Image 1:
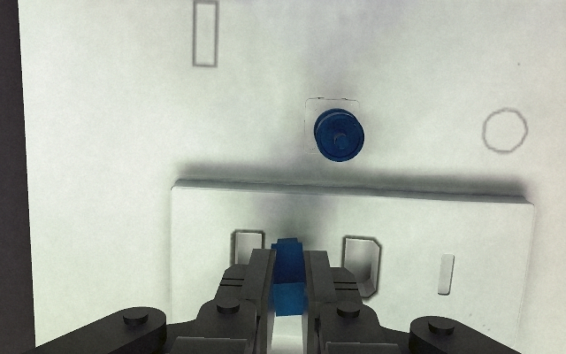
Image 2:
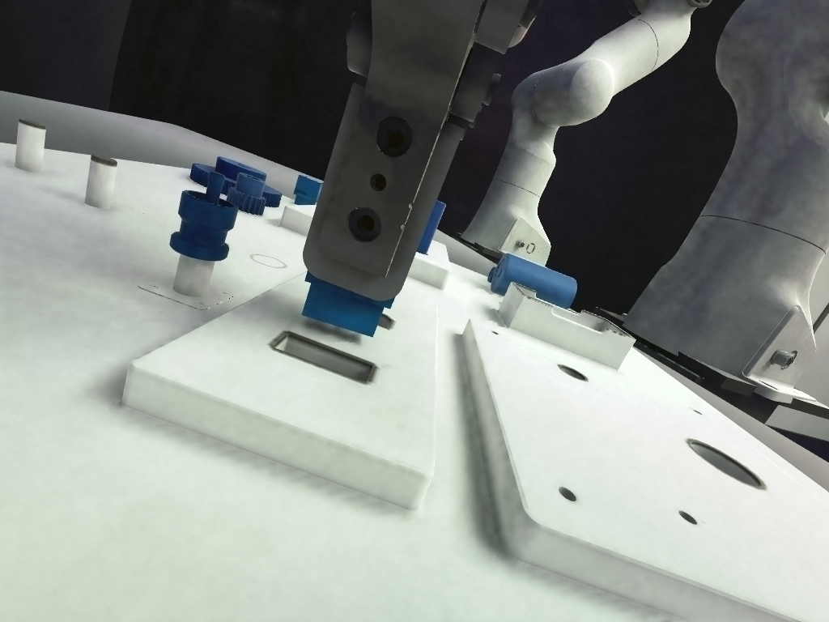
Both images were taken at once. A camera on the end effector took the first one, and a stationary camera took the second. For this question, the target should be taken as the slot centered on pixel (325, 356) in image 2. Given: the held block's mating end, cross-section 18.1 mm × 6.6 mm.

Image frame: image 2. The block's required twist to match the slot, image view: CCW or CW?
CW
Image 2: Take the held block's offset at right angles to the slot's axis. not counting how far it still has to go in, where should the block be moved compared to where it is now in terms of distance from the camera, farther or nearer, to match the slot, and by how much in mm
nearer, 14.0 mm
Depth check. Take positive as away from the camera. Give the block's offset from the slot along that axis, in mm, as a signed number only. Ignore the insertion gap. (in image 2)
+14.0
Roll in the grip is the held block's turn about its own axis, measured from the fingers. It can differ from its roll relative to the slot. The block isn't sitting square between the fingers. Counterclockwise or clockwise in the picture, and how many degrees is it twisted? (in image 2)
Counterclockwise, 7.8°
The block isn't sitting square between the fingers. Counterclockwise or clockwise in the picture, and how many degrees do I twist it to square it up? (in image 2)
Clockwise, 7.8°
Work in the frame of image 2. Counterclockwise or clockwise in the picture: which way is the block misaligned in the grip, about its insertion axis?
counterclockwise
